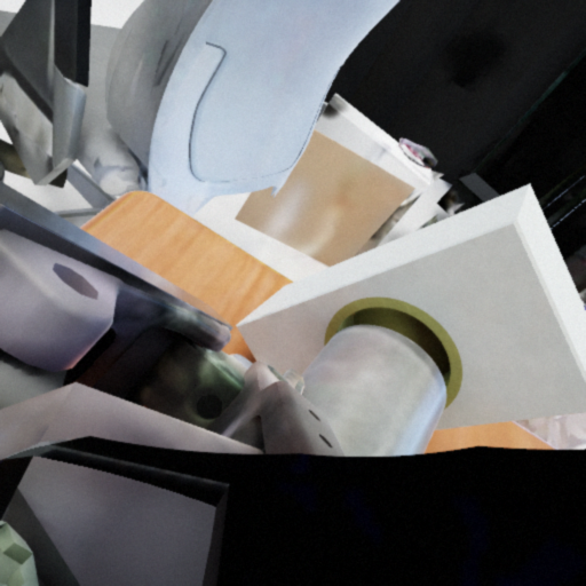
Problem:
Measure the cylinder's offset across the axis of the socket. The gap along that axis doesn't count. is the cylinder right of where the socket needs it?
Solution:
yes
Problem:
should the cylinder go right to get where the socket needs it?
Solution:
no
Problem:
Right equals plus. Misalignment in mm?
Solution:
1.2 mm
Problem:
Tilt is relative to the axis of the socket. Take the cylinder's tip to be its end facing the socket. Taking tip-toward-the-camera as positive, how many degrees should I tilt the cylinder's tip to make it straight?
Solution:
-5.7 degrees
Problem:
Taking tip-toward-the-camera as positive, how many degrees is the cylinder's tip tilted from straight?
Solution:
5.7 degrees
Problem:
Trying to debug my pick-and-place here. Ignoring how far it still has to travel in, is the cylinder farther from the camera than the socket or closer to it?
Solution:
Closer
